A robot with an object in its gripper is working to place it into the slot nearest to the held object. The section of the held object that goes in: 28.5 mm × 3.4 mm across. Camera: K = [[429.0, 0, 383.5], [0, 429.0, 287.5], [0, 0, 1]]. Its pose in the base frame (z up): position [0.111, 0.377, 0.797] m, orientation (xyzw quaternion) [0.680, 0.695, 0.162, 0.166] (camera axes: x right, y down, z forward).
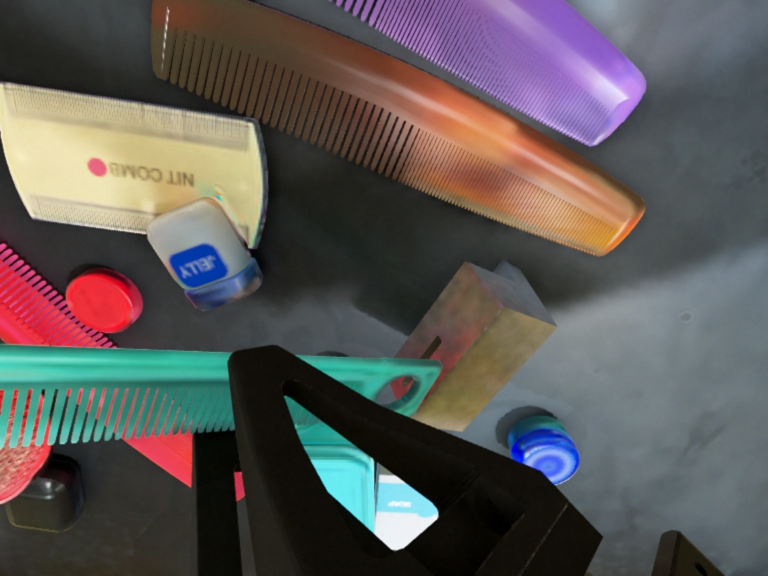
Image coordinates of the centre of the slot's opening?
[421, 362]

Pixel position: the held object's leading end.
[425, 390]

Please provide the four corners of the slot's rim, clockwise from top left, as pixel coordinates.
[438, 334], [442, 341], [404, 389], [401, 382]

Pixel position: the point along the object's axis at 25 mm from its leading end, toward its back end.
[375, 391]

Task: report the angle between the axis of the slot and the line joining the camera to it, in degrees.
51

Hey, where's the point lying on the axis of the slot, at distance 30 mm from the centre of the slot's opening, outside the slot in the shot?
[363, 349]

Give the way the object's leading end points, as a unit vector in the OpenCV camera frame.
[0.77, 0.13, 0.63]

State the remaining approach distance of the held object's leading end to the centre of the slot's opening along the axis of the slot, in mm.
10.0 mm

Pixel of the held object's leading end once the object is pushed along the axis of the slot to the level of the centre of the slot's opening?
[444, 393]

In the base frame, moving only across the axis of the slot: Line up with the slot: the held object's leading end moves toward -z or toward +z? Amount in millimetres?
19.2 mm -z

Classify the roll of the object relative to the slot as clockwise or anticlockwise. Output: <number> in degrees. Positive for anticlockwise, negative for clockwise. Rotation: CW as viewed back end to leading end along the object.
5

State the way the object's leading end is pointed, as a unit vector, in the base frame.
[0.38, 0.77, -0.51]

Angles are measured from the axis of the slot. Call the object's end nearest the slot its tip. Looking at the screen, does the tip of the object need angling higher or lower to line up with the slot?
Lower

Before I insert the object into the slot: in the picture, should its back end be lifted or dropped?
Lifted

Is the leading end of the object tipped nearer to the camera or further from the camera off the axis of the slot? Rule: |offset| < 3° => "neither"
Further

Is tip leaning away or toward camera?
away

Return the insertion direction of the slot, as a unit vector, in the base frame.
[0.46, 0.81, -0.36]

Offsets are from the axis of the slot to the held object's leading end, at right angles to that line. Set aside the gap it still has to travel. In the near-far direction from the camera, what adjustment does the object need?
Move it farther from the camera.

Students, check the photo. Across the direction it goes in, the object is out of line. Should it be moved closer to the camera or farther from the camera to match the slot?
Farther

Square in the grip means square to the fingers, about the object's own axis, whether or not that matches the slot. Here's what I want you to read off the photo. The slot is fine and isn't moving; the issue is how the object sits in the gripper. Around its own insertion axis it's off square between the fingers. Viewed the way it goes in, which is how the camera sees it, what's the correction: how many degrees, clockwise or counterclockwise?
6 degrees clockwise

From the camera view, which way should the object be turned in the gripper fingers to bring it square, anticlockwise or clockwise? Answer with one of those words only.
clockwise
